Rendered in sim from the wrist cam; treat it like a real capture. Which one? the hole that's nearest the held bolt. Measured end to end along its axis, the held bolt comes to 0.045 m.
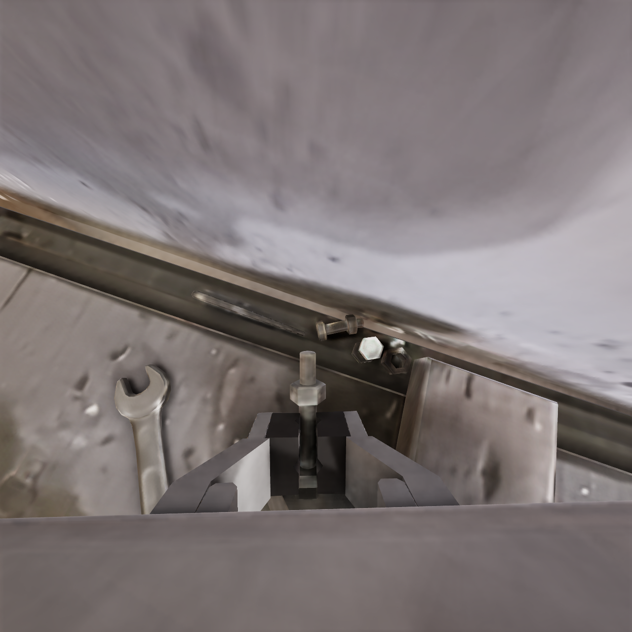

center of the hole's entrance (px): (307, 483)
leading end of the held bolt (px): (307, 477)
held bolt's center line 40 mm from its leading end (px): (307, 365)
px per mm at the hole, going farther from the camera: 2.6
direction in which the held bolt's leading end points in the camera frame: [0.00, 1.00, 0.03]
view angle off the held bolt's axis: 54°
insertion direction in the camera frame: [-0.01, 0.98, 0.22]
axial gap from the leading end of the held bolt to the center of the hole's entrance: 3 mm
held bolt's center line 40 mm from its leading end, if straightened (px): (307, 373)
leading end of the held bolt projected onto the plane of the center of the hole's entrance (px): (307, 483)
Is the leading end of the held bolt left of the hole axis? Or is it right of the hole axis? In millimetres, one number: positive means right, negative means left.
0
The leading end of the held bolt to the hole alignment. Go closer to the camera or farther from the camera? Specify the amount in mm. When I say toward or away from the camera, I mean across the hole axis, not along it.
0 mm
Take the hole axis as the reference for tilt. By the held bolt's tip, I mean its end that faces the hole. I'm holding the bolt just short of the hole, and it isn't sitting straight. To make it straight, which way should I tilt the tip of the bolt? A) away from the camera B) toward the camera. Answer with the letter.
A
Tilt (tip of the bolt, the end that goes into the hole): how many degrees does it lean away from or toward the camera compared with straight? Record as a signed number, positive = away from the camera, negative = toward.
-11°
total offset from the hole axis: 0 mm
